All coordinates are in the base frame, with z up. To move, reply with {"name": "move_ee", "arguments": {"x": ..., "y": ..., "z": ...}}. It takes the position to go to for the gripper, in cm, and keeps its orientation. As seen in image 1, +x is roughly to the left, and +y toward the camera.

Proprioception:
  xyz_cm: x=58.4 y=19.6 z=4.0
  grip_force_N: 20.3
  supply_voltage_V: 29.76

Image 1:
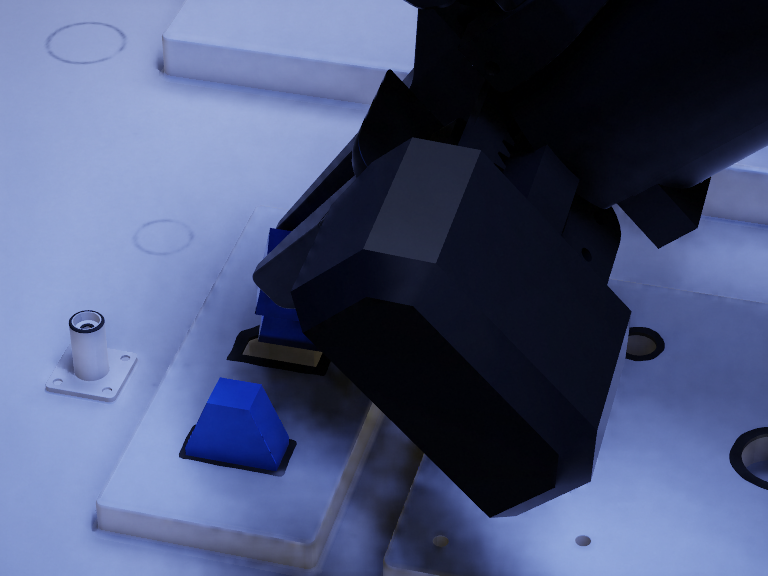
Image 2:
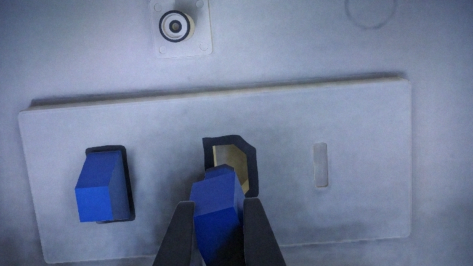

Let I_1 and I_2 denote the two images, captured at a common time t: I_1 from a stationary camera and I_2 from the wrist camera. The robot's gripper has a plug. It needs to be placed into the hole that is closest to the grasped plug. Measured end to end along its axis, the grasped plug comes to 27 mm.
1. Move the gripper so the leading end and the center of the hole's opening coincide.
{"name": "move_ee", "arguments": {"x": 58.6, "y": 19.4, "z": 3.5}}
